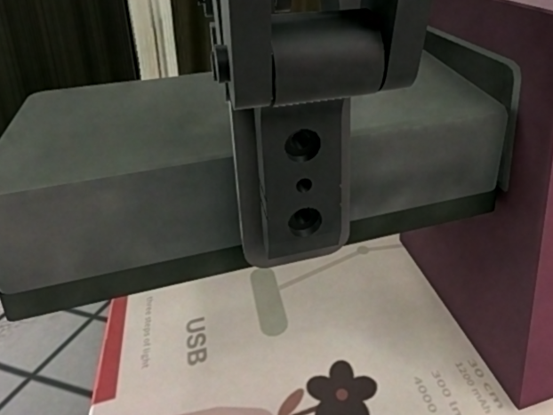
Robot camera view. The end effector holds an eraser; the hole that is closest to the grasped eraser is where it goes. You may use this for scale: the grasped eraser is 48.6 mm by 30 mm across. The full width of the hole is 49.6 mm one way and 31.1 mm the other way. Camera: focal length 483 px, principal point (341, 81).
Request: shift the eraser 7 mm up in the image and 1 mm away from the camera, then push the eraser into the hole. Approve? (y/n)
No. Roll the eraser 5° counterclockwise, as seen from its back end. Then make that move, and push it straight in.
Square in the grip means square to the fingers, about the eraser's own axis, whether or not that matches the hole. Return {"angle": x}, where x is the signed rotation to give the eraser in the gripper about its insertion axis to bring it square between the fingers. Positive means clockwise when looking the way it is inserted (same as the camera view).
{"angle": -2}
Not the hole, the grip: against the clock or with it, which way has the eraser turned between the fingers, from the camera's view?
with
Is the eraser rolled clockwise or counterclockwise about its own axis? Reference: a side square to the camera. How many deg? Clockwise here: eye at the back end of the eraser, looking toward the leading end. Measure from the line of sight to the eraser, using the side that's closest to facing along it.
Clockwise, 31°
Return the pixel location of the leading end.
(456, 120)
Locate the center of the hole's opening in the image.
(456, 95)
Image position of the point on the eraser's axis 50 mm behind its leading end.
(285, 149)
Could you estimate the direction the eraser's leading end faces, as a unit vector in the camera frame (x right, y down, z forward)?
[0.95, -0.13, 0.28]
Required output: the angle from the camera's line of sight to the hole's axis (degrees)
60°
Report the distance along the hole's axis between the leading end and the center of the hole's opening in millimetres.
1 mm
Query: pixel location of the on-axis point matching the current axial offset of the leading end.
(451, 96)
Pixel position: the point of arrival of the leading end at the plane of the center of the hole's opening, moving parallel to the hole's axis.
(461, 119)
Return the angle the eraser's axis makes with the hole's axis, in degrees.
1°
